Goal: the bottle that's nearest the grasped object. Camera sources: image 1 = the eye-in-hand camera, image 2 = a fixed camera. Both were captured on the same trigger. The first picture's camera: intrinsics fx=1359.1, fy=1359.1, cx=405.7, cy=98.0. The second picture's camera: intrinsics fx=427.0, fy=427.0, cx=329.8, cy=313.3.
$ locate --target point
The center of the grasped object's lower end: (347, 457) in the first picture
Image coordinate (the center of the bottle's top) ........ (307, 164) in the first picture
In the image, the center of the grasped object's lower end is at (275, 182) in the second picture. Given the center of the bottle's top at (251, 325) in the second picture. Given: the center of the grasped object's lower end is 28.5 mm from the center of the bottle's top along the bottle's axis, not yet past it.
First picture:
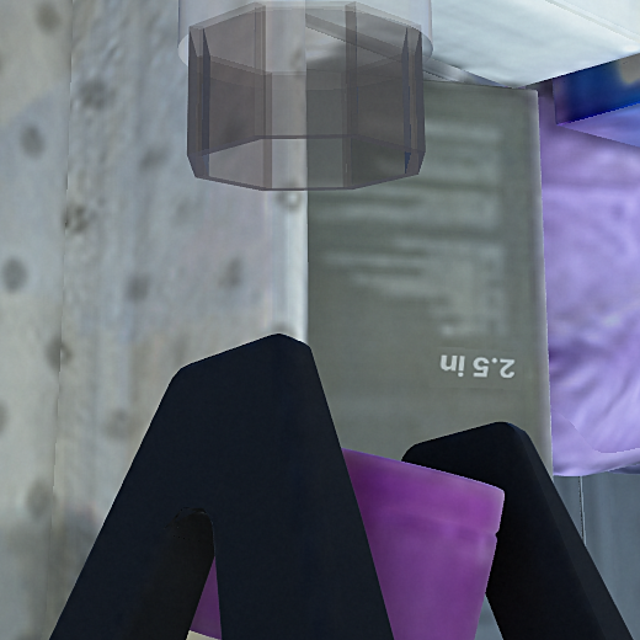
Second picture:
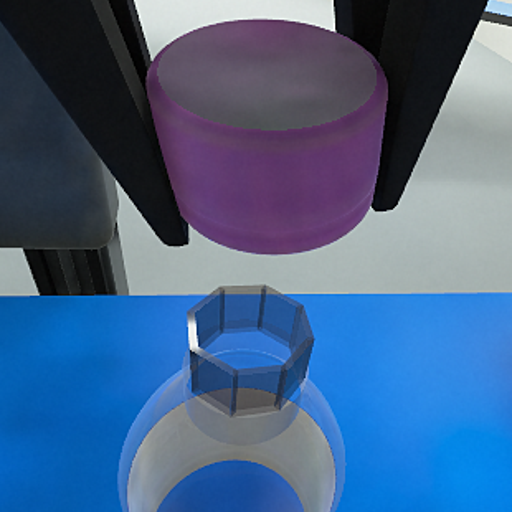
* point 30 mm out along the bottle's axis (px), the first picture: (309, 475)
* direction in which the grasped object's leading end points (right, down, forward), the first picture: [0.20, -0.93, 0.31]
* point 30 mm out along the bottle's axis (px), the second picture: (265, 182)
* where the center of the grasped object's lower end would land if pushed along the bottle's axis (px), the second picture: (260, 314)
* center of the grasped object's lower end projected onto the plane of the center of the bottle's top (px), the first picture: (342, 163)

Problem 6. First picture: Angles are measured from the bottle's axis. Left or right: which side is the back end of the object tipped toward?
Left

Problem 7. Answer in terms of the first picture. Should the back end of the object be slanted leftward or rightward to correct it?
It should be slanted rightward.

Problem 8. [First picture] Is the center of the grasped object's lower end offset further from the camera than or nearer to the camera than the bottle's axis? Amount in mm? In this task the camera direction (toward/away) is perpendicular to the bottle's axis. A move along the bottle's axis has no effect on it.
0 mm

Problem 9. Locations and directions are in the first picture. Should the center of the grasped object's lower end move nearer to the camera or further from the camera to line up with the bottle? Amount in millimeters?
0 mm

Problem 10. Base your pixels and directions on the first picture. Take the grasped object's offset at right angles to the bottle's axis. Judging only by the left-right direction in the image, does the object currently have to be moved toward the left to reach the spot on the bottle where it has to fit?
Yes

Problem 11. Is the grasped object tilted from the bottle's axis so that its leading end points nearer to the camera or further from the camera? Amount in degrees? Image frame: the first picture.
further, 1°

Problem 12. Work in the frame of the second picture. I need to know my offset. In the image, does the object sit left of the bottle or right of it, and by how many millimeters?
Right of it, 1 mm

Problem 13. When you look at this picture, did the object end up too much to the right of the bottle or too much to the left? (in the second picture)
right
